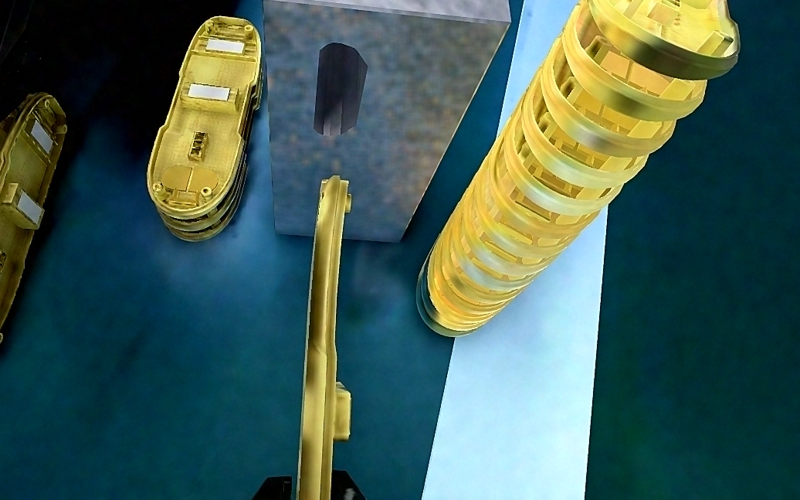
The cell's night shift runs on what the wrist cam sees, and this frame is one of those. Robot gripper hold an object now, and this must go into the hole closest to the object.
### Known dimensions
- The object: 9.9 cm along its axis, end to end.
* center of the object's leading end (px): (333, 181)
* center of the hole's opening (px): (338, 95)
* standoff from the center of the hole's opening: 25.6 mm
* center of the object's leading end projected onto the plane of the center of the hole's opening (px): (339, 87)
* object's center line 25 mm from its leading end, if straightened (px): (327, 292)
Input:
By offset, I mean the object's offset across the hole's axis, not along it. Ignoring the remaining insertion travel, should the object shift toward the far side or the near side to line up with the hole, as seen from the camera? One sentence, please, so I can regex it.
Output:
It should shift toward the far side.
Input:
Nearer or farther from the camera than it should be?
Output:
nearer
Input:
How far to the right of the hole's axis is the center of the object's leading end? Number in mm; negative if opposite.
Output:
0.0
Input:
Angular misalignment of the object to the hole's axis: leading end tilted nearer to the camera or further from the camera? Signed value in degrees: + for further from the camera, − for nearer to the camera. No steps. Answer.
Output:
-12
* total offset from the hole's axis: 3.1 mm
